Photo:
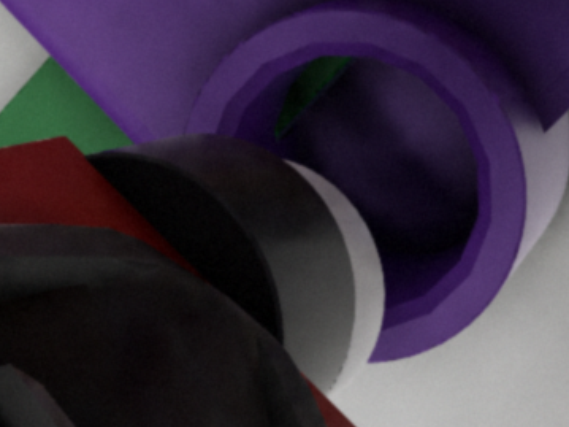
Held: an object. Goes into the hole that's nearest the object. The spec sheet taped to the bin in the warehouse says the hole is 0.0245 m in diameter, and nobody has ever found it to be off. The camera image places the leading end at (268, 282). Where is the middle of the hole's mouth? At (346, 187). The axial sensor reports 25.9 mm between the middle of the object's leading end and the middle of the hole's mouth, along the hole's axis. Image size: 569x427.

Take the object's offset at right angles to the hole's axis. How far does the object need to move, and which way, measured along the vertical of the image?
2.6 mm toward the top
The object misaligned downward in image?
Yes
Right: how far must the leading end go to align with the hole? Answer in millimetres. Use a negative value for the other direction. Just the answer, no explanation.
-0.5
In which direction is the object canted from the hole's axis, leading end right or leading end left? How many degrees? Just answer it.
3 deg right
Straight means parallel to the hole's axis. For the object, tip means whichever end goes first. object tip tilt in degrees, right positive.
3
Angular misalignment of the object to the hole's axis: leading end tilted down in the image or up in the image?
Down
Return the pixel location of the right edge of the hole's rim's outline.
(487, 198)
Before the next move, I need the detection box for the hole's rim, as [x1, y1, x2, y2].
[214, 48, 484, 324]
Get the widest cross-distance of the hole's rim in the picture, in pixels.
284
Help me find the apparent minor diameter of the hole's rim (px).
263
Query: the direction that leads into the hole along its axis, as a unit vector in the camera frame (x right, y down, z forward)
[0.35, -0.08, 0.93]
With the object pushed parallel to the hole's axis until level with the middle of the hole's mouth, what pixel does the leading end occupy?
(351, 214)
